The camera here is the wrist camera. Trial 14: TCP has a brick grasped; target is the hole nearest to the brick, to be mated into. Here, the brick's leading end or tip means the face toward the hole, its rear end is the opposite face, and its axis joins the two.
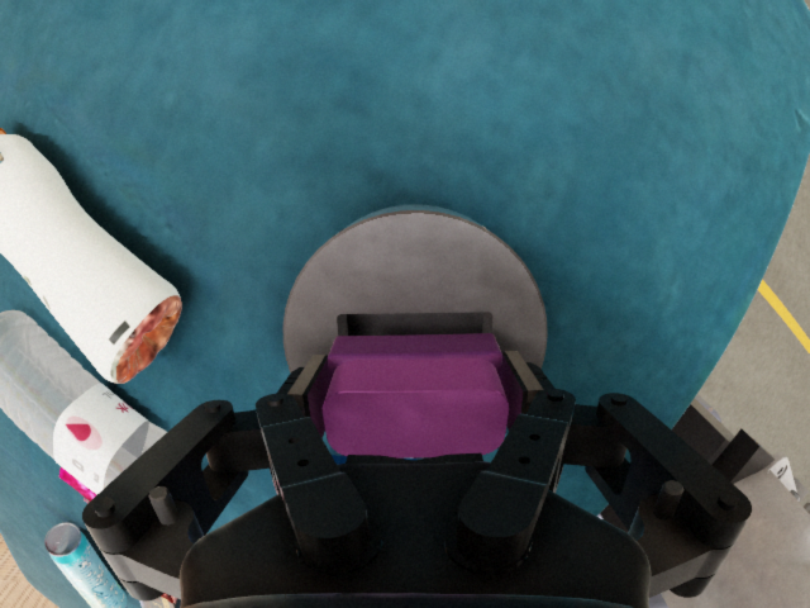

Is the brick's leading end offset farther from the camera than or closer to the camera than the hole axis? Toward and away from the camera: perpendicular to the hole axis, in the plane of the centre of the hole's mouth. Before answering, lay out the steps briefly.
Leading end at [415, 369], hole at [415, 349]
Gap along the axis ≈ 7.4 mm
Pushed straight in, it lands at [415, 361]
Its miss has a component of 12.3 px farther from the camera
Scale that way ≈ 2.08 px/mm
Offset = 12.3 / 2.08 = 5.9 mm
Answer: Farther
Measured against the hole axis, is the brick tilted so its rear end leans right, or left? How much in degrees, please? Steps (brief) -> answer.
Leading end at [415, 369]
30 mm back along its center line: [415, 412]
If it were straight, that would be at [415, 408]
The difference has a component of 0.1 px right
At about 2.85 px/mm, that's 0.1 / 2.85 = 0.0 mm
Its rear end leans asin(0.0 / 30) = 0° that way
Answer: 0°
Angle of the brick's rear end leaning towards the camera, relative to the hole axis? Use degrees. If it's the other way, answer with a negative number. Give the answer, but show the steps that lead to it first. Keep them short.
If it were straight, the brick would be seen about 28° from end-on
It's seen about 31° from end-on
Its rear end leans 31 - 28 = 3° farther from the camera, so its leading end points closer to the camera
Answer: -3
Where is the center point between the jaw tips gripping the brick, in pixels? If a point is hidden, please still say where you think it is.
[415, 377]
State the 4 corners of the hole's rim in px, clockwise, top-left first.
[336, 314], [493, 311], [488, 380], [342, 382]
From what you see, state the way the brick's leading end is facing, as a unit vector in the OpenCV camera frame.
[0.02, -0.36, 0.93]
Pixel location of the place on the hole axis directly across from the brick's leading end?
[415, 356]
